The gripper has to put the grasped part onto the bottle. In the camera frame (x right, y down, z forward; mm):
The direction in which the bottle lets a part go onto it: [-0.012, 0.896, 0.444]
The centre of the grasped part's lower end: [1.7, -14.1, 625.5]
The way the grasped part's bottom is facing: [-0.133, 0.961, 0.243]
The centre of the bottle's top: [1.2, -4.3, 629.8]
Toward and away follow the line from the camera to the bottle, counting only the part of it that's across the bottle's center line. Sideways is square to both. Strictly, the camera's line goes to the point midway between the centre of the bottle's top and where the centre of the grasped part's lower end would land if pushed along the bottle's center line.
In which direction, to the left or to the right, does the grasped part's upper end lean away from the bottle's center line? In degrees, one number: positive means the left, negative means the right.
-7
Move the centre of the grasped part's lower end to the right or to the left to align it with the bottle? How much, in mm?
0 mm
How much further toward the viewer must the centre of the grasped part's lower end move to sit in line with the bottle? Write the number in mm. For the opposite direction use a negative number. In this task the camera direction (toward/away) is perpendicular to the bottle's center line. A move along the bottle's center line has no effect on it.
1
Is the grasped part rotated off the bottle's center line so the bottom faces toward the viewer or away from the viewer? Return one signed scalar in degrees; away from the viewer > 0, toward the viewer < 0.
-12
